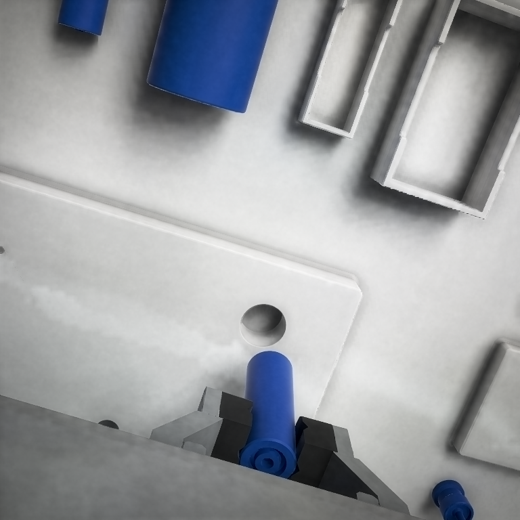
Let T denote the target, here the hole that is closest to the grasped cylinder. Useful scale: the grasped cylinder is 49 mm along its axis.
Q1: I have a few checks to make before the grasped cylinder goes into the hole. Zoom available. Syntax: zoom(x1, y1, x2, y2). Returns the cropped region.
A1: zoom(140, 250, 400, 510)
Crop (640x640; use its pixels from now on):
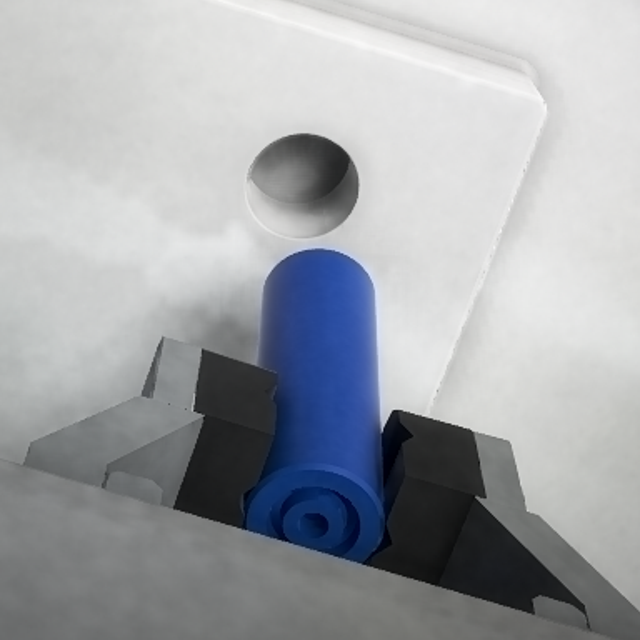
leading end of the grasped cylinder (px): (318, 297)
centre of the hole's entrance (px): (302, 187)
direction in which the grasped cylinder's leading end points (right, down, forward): [0.03, -0.36, 0.93]
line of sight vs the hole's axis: 23°
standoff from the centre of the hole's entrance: 0.0152 m
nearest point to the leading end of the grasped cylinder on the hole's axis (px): (308, 229)
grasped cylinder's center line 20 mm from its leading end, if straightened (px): (329, 366)
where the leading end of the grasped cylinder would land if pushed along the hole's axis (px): (312, 251)
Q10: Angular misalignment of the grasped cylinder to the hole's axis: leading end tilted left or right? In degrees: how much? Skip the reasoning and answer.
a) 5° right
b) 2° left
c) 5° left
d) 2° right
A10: a
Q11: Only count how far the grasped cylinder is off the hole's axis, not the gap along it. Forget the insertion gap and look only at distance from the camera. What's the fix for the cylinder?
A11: Move it toward the camera.
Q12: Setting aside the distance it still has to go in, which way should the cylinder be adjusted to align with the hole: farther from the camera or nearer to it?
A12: Nearer
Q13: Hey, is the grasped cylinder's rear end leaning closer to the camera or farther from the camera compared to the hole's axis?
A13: farther
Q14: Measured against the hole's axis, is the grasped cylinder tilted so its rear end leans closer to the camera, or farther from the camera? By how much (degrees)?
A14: 4° farther
